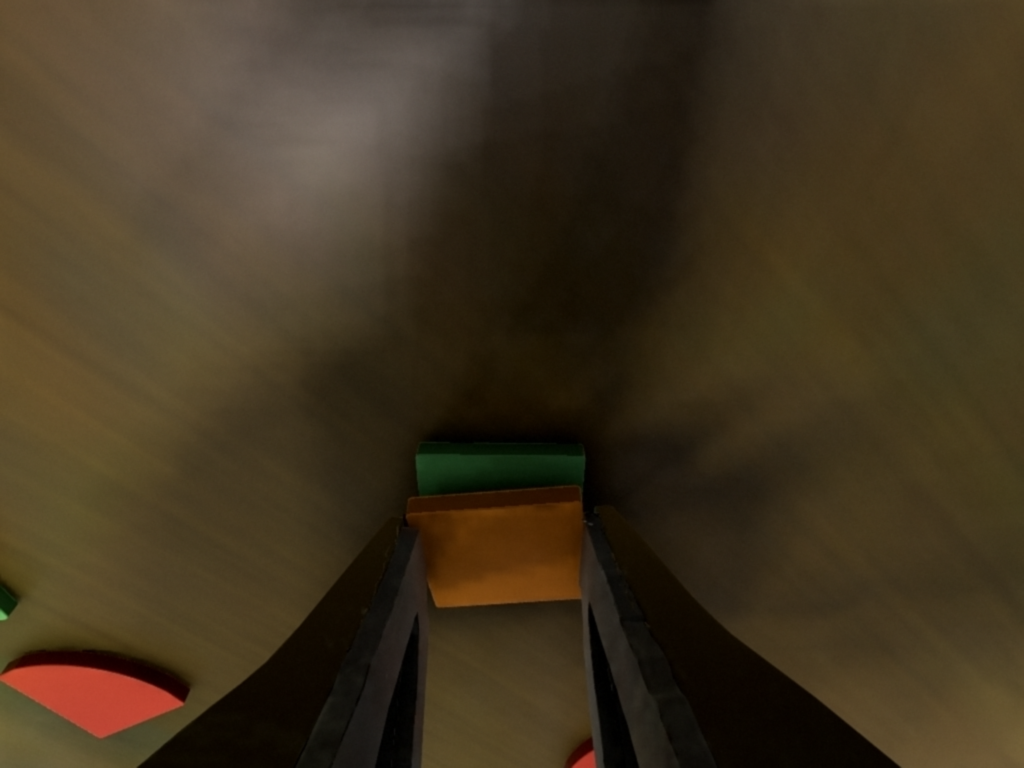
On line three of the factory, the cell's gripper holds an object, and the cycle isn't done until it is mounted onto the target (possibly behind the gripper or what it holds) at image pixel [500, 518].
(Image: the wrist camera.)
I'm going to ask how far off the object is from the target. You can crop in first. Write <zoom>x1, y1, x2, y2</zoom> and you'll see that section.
<zoom>350, 290, 690, 630</zoom>
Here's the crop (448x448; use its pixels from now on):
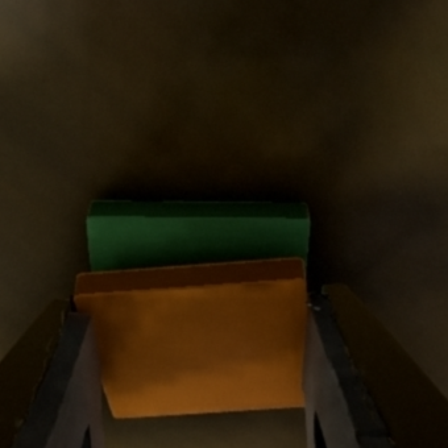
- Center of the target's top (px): (198, 301)
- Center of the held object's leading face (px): (201, 331)
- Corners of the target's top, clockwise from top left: (84, 217), (311, 219), (297, 374), (99, 372)
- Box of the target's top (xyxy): [84, 217, 311, 374]
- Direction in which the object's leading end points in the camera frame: [-0.01, -0.66, 0.75]
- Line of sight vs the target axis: 45°
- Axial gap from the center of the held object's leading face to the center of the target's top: 2.3 mm
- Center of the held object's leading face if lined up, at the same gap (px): (198, 315)
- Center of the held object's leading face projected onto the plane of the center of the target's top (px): (201, 317)
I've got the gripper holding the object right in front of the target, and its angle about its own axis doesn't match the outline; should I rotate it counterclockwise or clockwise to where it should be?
Rotate it 6° clockwise.
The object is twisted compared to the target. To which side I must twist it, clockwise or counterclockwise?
Clockwise
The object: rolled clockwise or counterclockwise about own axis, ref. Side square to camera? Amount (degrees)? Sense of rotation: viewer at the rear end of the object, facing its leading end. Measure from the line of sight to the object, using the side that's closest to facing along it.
6° counterclockwise
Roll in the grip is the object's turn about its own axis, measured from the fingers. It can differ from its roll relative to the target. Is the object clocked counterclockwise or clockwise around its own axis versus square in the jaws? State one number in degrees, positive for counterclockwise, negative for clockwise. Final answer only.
5
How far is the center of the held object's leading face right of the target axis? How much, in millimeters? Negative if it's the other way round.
0.4
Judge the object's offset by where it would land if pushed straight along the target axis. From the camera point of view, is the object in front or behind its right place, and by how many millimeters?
Behind, 2.7 mm
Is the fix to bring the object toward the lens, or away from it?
Toward the lens, 2.7 mm.
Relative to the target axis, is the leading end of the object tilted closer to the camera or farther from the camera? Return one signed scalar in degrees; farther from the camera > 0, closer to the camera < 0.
-8
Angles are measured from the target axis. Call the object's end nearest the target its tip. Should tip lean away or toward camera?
away
